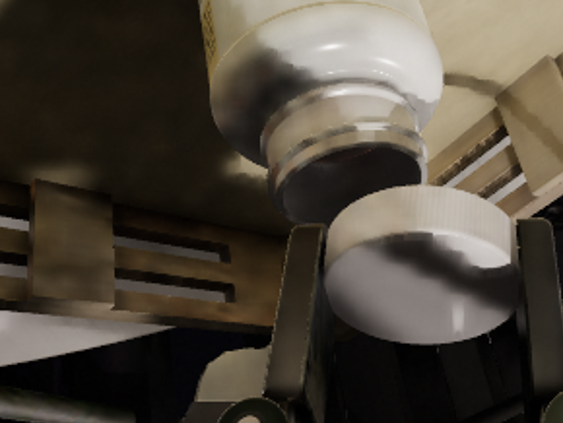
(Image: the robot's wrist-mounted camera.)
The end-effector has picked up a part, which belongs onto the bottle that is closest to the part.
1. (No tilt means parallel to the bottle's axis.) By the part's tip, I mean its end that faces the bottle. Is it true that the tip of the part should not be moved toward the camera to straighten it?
No
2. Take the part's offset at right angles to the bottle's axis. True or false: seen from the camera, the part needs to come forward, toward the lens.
False
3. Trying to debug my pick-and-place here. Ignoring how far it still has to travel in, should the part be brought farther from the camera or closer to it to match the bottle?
Farther
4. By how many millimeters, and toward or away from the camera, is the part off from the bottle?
2.9 mm toward the camera.
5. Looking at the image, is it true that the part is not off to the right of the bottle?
No
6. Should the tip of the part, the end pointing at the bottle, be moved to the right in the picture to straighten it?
No
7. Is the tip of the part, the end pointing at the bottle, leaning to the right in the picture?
Yes
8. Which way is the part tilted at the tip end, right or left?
Right
